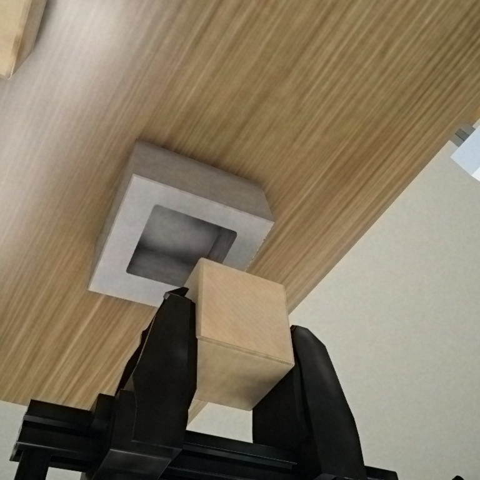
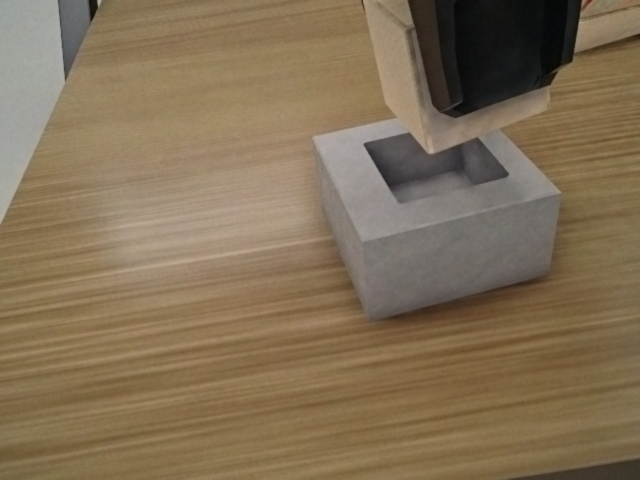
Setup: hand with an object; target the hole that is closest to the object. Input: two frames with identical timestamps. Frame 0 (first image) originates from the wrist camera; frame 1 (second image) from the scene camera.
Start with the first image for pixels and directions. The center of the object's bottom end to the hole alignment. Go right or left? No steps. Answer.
Left
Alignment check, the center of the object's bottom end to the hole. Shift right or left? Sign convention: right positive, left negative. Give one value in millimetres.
-13.1
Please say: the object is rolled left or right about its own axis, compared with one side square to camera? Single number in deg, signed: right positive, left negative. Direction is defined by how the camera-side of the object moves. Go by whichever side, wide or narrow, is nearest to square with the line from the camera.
25
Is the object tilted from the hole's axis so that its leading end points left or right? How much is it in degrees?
Right, 7°
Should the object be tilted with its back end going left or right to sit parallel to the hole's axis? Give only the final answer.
Right
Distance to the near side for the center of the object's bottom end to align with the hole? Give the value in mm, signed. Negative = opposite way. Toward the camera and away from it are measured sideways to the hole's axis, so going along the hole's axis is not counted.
5.0
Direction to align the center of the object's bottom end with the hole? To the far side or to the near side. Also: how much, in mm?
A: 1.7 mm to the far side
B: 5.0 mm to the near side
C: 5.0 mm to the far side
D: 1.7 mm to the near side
B
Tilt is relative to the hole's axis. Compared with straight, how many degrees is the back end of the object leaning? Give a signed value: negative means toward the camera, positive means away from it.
+6°
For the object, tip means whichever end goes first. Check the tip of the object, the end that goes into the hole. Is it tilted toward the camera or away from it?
Toward the camera
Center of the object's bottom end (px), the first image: (225, 299)
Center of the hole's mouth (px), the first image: (181, 252)
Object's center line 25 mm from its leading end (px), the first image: (226, 363)
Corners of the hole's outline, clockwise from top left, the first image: (154, 203), (240, 231), (205, 294), (124, 272)
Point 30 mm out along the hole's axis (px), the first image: (186, 309)
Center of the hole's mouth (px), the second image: (433, 158)
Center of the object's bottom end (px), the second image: (463, 106)
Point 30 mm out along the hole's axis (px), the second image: (433, 56)
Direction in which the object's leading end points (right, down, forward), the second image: [0.26, 0.75, 0.60]
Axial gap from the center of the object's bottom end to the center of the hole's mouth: 22.6 mm
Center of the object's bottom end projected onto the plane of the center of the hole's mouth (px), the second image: (460, 183)
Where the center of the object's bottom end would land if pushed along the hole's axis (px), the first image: (218, 258)
